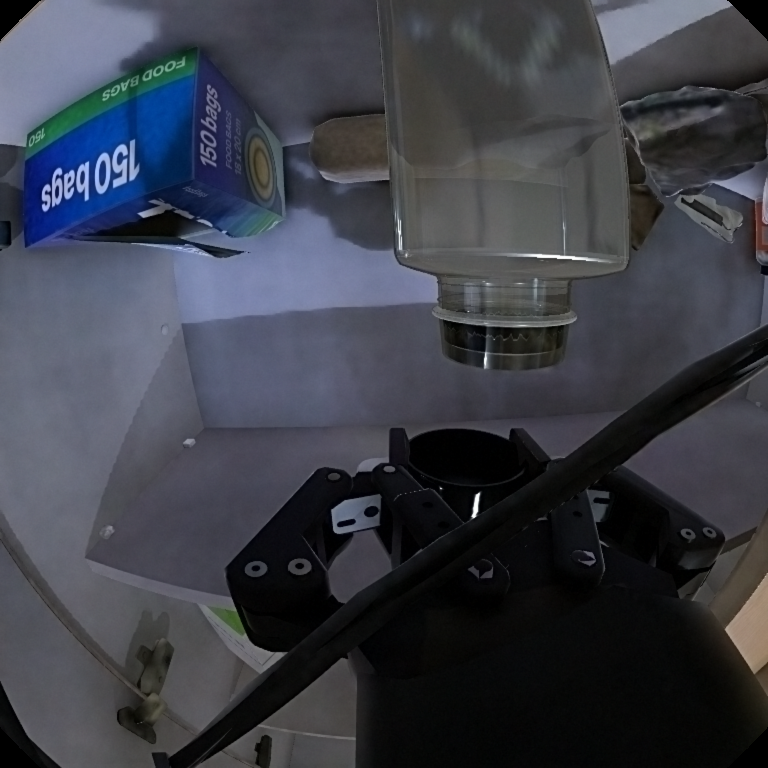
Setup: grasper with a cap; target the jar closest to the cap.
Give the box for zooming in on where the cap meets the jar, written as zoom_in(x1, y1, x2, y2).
zoom_in(240, 230, 630, 620)
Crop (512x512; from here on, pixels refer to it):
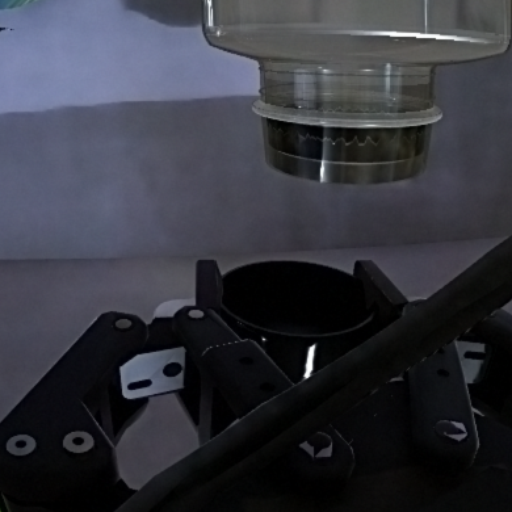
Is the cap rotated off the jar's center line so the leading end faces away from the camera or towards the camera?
away
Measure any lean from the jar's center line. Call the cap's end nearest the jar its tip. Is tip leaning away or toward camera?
away
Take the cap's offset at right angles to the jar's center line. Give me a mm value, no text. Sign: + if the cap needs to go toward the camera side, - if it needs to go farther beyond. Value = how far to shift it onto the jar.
-5.9
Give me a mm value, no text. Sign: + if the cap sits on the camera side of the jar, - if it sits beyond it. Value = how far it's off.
5.9
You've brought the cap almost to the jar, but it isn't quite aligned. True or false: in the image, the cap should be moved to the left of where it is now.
False
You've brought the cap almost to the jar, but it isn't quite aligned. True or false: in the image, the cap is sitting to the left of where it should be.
True
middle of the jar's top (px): x=345, y=160
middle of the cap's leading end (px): x=296, y=292
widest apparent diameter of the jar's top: 161 px
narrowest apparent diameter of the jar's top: 43 px
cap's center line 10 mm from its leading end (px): x=293, y=319
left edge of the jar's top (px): x=264, y=157
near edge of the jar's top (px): x=349, y=185
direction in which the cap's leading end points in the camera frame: [0.02, -0.96, -0.28]
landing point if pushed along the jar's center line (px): x=301, y=164
